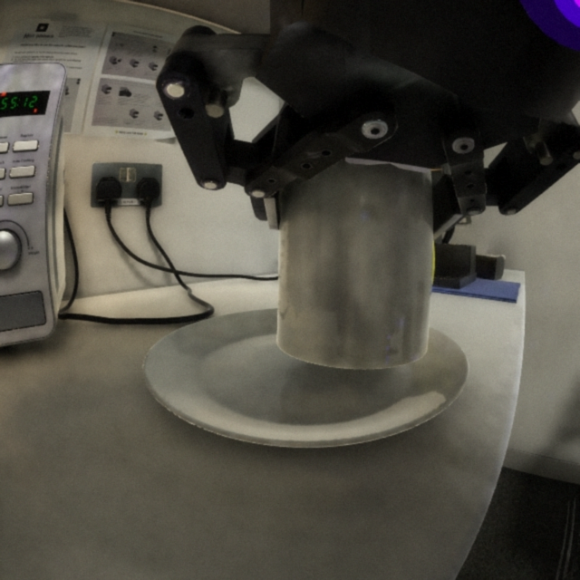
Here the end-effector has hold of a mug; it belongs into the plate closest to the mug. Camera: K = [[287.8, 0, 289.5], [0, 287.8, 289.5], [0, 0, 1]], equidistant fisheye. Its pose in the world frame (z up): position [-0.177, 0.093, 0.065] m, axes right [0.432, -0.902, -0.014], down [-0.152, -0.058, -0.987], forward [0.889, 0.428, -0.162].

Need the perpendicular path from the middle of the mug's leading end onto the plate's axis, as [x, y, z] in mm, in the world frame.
[4.5, 29.1, 0.0]
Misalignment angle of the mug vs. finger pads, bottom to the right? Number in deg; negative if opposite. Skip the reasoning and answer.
1
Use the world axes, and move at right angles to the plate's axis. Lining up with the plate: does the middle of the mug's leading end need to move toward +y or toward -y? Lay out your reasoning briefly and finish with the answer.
Move to the right ≈ -26.4 mm, along [0.31, -0.95, 0.00]
Move further from the camera ≈ 13.2 mm, along [0.95, 0.31, 0.00]
y: -26.4 × -0.95 + 13.2 × 0.31 = 29.2 mm
So: +y
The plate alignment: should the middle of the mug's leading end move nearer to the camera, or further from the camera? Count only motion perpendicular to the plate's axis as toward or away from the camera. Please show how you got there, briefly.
Bottom at (352, 344), plate at (306, 341)
Gap along the axis ≈ 3.9 mm
Pushed straight in, it lands at (351, 350)
Its miss has a component of 8.0 px nearer to the camera
Scale that way ≈ 0.61 px/mm
Offset = 8.0 / 0.61 = 13.1 mm
So: Further
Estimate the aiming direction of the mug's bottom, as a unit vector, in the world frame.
[-0.08, 0.00, -1.00]
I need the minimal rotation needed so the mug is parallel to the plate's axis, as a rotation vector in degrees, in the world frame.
[0, -5, 0]
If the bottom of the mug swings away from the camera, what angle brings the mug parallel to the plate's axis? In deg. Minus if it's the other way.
5
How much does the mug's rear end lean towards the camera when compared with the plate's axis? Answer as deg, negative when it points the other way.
-5
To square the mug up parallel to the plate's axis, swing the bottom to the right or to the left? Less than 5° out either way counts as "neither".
neither
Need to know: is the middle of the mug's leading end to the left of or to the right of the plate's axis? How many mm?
Right, 26.4 mm
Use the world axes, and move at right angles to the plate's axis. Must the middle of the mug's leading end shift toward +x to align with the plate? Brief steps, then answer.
Move to the right ≈ -26.4 mm, along [0.31, -0.95, 0.00]
Move further from the camera ≈ 13.2 mm, along [0.95, 0.31, 0.00]
x: -26.4 × 0.31 + 13.2 × 0.95 = 4.4 mm
So: Yes
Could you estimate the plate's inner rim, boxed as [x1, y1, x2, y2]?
[147, 307, 464, 439]
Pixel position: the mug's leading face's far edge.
(347, 328)
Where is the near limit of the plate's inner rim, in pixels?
(281, 438)
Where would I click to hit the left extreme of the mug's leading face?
(277, 340)
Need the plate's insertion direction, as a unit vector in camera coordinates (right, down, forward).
[0.01, 0.99, 0.16]
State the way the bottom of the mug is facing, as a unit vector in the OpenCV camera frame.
[-0.02, 1.00, 0.08]
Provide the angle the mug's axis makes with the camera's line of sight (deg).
75°
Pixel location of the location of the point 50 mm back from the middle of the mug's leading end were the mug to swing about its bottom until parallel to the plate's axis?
(354, 251)
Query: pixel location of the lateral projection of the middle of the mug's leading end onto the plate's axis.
(306, 335)
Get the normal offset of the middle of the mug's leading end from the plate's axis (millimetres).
29.5 mm
